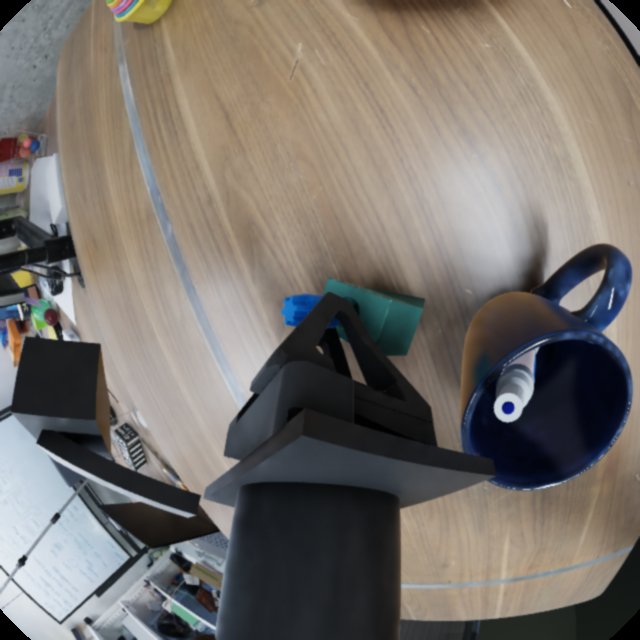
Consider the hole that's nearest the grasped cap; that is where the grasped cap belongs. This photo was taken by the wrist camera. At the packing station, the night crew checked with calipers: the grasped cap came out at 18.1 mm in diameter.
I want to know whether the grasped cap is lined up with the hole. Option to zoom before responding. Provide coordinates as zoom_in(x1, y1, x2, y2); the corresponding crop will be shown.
zoom_in(260, 250, 370, 360)
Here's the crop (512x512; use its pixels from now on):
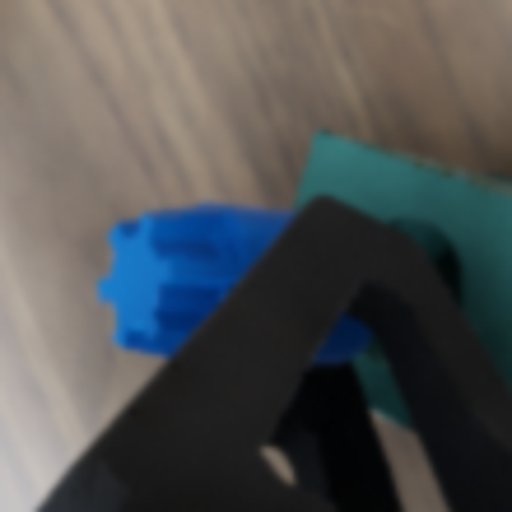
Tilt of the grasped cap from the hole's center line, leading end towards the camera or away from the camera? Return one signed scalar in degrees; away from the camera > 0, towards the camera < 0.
-5.3
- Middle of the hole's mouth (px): [402, 292]
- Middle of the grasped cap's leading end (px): [336, 289]
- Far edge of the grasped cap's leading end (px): [290, 281]
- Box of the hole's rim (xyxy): [345, 216, 462, 369]
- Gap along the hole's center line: 12.2 mm
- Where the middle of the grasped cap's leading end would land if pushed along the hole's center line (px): [403, 300]
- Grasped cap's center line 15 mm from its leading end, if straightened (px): [244, 275]
